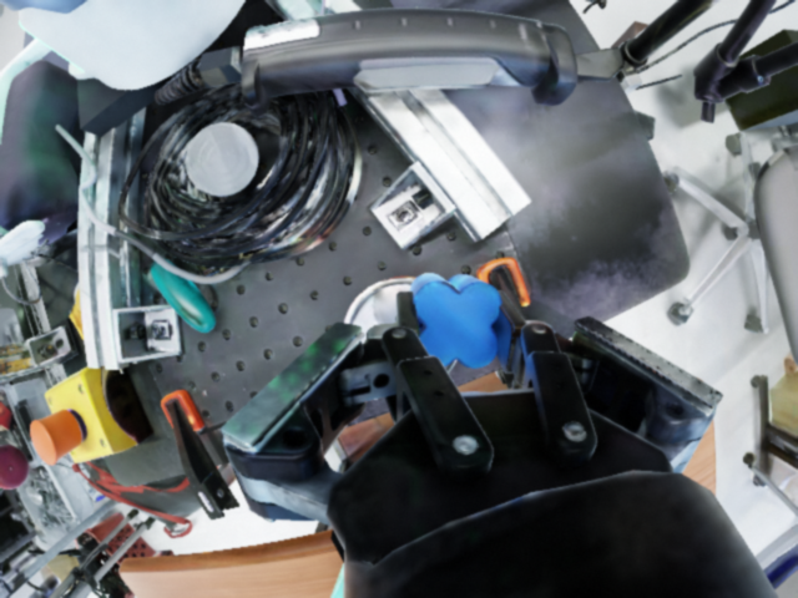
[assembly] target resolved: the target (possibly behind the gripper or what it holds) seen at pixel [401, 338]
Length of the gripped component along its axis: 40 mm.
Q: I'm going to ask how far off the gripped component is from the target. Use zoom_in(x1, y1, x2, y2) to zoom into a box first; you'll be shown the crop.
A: zoom_in(320, 150, 600, 430)
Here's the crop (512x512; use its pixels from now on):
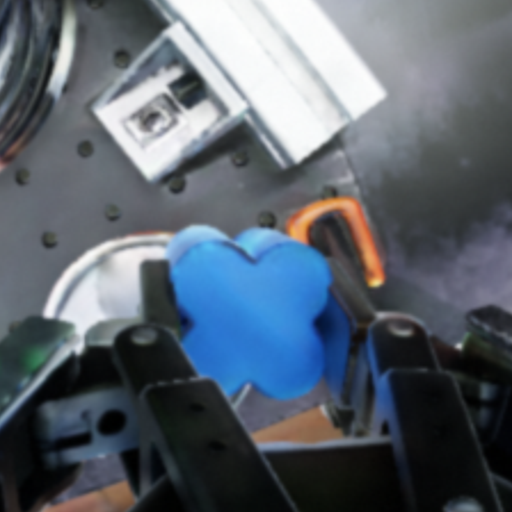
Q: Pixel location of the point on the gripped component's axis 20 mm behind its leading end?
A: (239,305)
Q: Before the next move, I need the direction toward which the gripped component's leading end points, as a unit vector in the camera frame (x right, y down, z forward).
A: [-0.01, -0.15, 0.99]
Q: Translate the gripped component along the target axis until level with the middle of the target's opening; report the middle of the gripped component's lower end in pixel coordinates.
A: (226,289)
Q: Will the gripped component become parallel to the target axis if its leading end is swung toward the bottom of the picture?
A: yes
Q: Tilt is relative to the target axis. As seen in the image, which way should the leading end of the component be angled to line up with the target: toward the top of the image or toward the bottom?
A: bottom
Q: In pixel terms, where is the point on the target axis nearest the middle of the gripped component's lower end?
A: (148,349)
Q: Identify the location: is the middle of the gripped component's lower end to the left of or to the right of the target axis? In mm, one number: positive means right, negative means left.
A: +22.4
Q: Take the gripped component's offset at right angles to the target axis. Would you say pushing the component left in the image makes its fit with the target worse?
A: No
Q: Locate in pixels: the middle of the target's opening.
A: (148,344)
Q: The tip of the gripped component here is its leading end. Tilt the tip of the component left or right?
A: Right
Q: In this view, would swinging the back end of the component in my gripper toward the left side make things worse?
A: No
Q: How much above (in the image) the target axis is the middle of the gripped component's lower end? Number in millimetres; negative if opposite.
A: +16.4
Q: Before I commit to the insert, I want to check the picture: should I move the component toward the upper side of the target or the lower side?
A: Move it toward the lower side in the picture.
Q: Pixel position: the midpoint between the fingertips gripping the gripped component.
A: (237,292)
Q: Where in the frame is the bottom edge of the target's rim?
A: (148,438)
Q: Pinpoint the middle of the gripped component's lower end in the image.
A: (228,292)
